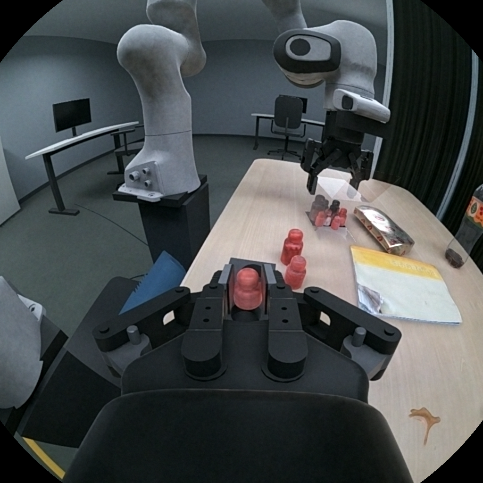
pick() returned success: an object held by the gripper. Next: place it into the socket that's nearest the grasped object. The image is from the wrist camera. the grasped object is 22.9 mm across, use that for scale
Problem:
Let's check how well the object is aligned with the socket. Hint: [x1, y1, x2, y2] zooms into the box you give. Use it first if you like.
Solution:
[190, 230, 290, 330]
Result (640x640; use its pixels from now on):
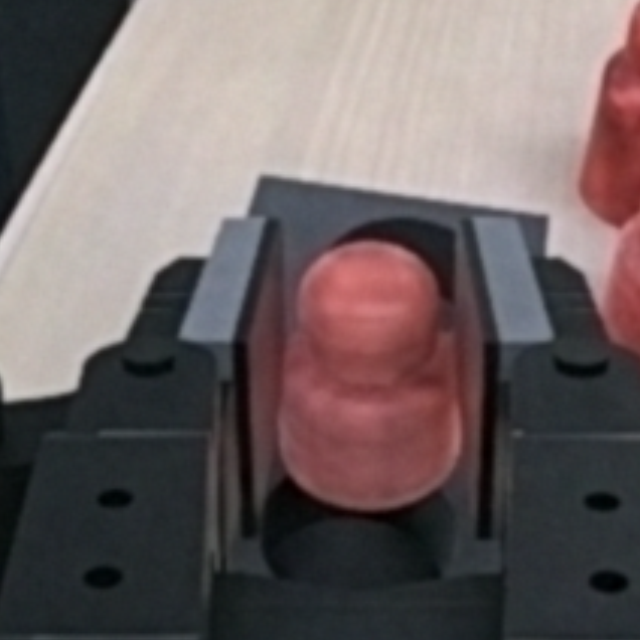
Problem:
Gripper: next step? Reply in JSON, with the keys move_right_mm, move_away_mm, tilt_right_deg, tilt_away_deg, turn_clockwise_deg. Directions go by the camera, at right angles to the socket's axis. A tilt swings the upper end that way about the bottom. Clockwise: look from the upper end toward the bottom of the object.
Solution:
{"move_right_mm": -0.2, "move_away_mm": 1.6, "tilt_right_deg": 4, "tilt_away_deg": -4, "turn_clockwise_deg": 0}
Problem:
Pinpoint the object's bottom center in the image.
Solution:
(369,443)
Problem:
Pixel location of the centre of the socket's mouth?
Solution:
(358,531)
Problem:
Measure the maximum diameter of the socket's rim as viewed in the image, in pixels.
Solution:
201 px
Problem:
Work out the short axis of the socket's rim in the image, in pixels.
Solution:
164 px
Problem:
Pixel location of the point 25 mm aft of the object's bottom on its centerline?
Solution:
(369,300)
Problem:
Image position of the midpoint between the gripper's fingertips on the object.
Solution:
(368,317)
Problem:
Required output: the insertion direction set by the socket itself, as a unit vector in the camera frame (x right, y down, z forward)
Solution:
[-0.04, 0.80, 0.60]
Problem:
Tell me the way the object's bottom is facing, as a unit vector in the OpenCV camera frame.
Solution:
[0.02, 0.84, 0.54]
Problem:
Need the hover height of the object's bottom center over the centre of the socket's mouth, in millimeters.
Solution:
23 mm
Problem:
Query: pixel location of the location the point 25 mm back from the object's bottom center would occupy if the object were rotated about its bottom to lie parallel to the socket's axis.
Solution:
(383,312)
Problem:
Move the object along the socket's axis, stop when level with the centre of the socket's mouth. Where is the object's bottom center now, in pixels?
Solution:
(359,541)
